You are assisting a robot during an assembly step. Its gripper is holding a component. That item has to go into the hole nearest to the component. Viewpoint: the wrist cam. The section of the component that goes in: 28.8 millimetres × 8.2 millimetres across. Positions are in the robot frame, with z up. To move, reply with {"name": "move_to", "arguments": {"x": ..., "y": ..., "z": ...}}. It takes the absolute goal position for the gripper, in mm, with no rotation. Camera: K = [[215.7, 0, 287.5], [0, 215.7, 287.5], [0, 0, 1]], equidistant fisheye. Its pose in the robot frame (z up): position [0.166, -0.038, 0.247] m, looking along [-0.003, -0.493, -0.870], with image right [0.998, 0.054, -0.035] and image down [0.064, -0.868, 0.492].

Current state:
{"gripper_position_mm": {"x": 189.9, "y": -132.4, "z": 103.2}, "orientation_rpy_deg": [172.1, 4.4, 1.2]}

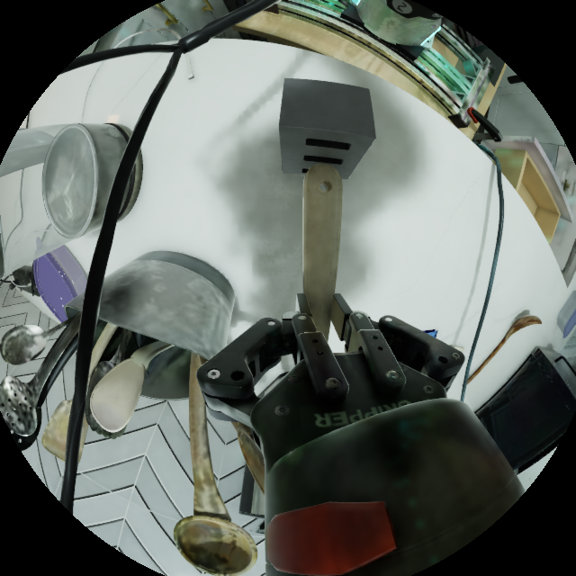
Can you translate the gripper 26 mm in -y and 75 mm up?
{"name": "move_to", "arguments": {"x": 189.9, "y": -158.4, "z": 178.2}}

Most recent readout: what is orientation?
[172.1, 4.4, 1.2]
